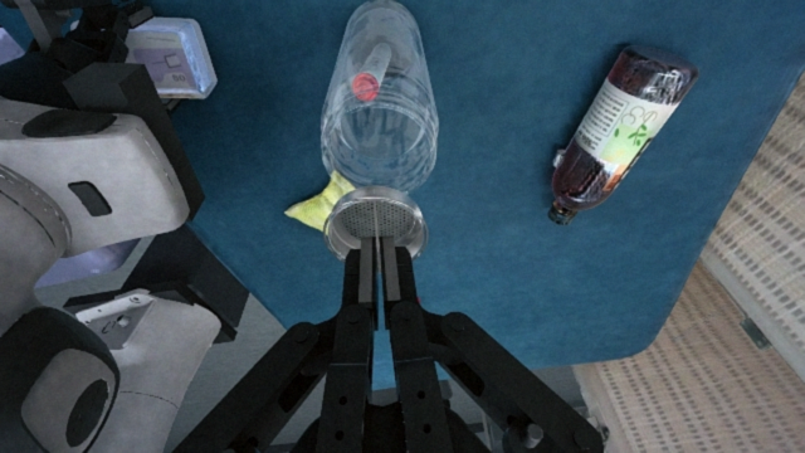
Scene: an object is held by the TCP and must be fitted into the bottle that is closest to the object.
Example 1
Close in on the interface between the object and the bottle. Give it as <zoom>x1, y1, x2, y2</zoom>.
<zoom>280, 100, 500, 320</zoom>
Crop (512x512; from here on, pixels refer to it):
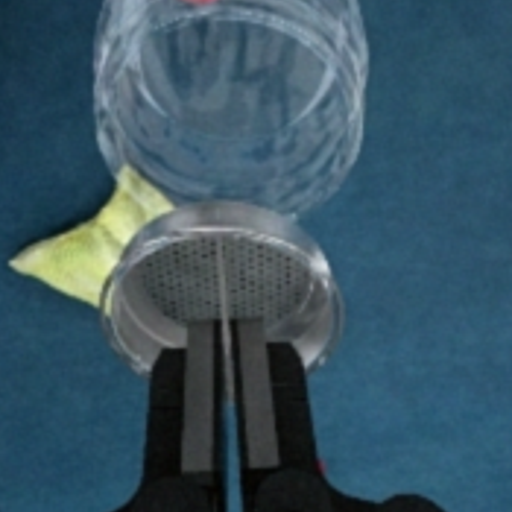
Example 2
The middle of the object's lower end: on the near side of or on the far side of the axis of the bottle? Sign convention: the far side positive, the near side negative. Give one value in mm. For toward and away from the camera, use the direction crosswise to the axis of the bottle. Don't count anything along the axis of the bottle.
22.5
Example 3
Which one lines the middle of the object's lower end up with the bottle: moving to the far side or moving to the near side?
near side
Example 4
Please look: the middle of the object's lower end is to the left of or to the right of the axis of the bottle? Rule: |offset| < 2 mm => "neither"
neither
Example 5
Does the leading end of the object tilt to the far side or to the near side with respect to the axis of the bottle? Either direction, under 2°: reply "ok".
ok
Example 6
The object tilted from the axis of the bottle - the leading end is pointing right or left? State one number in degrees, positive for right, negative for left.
0.9
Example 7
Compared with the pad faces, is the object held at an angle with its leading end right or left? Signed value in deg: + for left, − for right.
-3.5
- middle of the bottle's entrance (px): [229, 134]
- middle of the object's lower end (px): [224, 278]
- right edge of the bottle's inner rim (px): [349, 140]
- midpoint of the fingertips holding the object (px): [228, 373]
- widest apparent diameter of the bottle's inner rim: 243 px
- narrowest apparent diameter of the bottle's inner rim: 205 px
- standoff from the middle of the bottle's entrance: 22.7 mm
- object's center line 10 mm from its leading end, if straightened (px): [223, 311]
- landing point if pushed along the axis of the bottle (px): [226, 214]
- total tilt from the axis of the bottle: 1.2°
